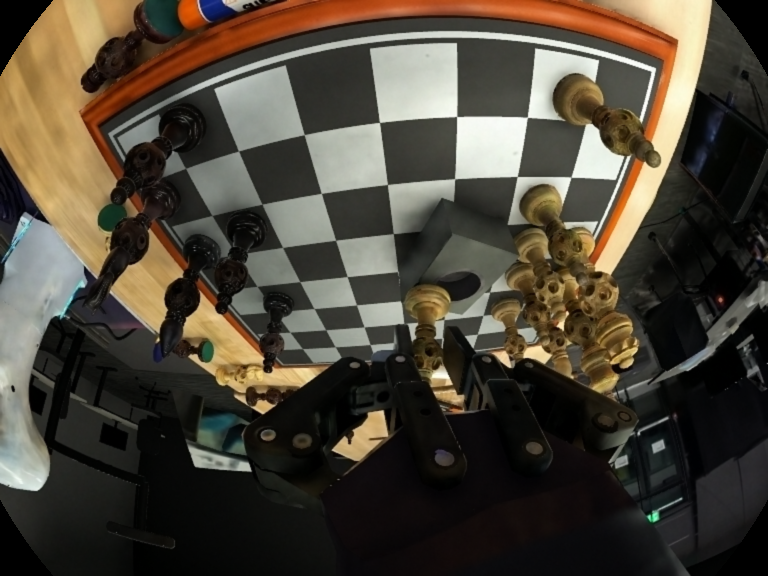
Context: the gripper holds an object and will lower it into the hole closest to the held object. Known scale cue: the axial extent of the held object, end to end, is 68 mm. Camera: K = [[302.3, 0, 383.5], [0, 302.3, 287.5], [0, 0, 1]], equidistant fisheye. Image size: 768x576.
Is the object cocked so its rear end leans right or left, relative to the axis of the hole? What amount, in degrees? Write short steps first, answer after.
Leading end at (428, 297)
50 mm back along its center line: (422, 369)
If it were straight, that would be at (437, 371)
The difference has a component of 14.0 px left
At about 1.82 px/mm, that's 14.0 / 1.82 = 7.7 mm
Its rear end leans asin(7.7 / 50) = 9° that way, so its leading end points right
Answer: Left, 9°
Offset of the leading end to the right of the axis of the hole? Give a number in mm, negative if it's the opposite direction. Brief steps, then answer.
Leading end at (428, 297), hole at (457, 287)
Gap along the axis ≈ 6.3 mm
Pushed straight in, it lands at (427, 289)
Its miss has a component of 30.2 px left
Scale that way ≈ 1.53 px/mm
Offset = 30.2 / 1.53 = 19.7 mm
Answer: -19.7
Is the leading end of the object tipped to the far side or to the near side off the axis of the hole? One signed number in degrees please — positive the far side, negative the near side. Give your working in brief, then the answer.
Leading end at (428, 297)
50 mm back along its center line: (422, 369)
If it were straight, that would be at (437, 371)
The difference has a component of 2.5 px to the near side
At about 0.66 px/mm, that's 2.5 / 0.66 = 3.8 mm
Its rear end leans asin(3.8 / 50) = 4° that way, so its leading end points to the far side
Answer: 4
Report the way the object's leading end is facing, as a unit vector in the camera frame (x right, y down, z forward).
[0.14, -0.77, 0.63]
